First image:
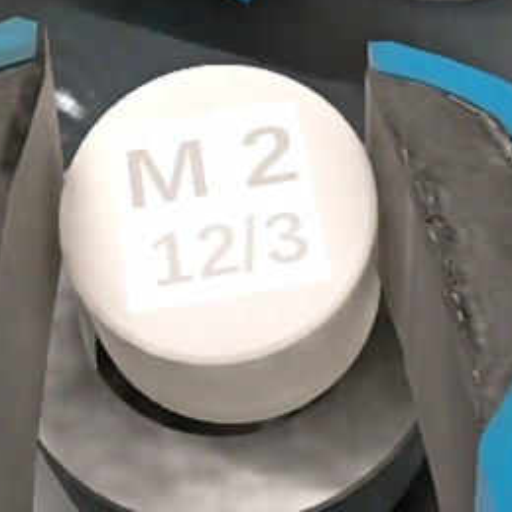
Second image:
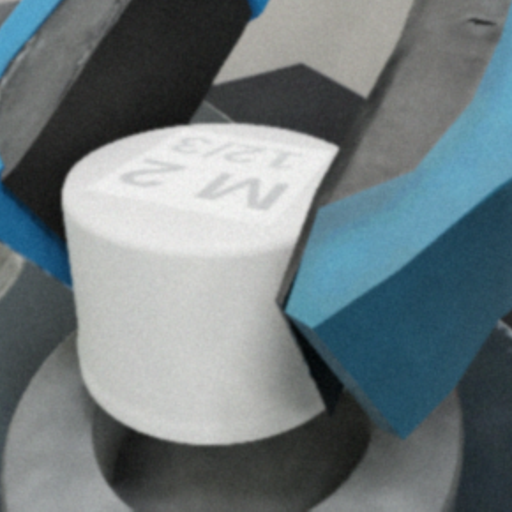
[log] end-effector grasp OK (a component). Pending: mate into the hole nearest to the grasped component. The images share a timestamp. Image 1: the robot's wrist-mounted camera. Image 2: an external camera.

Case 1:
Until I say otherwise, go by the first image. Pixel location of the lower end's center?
[234, 273]
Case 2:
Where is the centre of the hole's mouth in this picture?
[222, 290]
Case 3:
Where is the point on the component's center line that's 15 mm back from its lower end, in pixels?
[224, 236]
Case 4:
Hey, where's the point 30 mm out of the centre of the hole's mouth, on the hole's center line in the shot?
[206, 192]
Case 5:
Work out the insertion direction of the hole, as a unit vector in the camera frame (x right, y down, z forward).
[0.06, 0.60, 0.80]
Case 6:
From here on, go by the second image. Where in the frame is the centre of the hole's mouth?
[235, 393]
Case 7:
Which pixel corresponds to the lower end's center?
[223, 333]
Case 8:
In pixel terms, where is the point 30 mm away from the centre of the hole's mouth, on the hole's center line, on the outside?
[214, 236]
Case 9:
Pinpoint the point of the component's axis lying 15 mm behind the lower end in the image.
[221, 247]
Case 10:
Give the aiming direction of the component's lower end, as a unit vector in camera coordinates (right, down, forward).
[-0.03, 0.90, 0.43]
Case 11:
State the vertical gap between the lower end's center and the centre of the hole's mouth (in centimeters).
1.0 cm
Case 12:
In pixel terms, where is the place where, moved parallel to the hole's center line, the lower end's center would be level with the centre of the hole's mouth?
[230, 379]
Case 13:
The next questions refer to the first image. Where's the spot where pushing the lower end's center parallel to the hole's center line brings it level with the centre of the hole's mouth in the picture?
[238, 303]
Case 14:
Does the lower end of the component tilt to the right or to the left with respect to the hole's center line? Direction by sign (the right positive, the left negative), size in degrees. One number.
2
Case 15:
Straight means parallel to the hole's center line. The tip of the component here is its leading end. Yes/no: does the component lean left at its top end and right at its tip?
yes
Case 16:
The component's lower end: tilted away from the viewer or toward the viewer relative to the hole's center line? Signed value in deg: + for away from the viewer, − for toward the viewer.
7
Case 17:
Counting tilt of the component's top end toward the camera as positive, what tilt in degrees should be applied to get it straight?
-7°
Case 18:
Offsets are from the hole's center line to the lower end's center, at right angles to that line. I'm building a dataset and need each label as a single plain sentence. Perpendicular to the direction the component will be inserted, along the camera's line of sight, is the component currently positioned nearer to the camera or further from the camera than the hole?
It is positioned nearer to the camera.
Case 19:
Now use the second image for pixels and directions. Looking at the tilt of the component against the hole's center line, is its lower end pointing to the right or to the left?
Left
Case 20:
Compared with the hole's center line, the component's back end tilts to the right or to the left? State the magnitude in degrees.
Right, 5°
